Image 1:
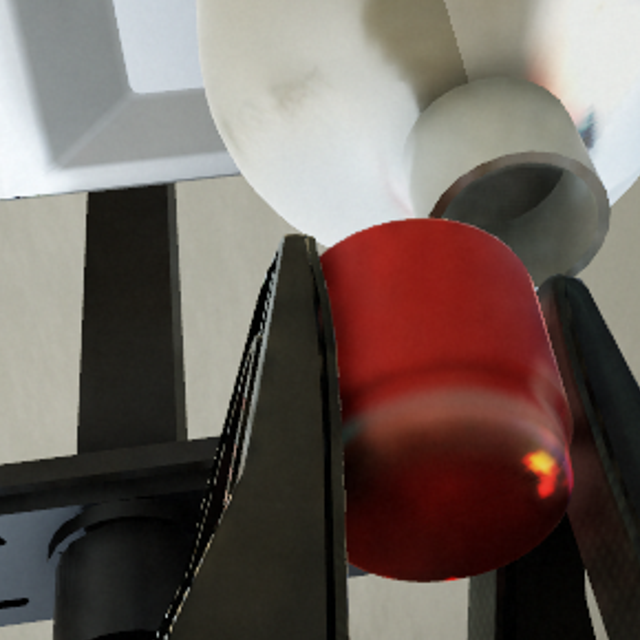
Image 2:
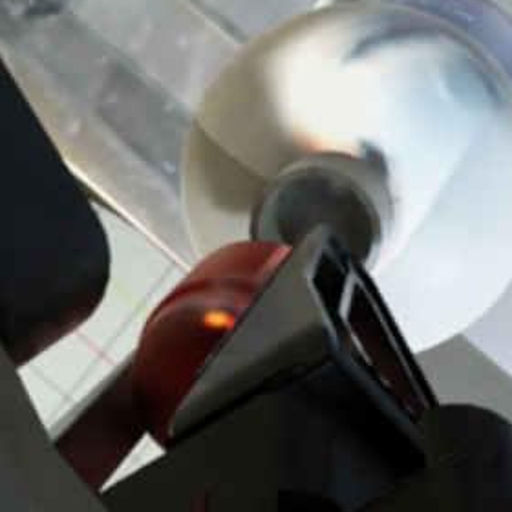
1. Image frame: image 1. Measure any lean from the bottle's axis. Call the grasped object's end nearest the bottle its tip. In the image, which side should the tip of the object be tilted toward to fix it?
Left

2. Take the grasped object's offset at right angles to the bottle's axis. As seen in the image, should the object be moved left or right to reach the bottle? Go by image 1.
Right
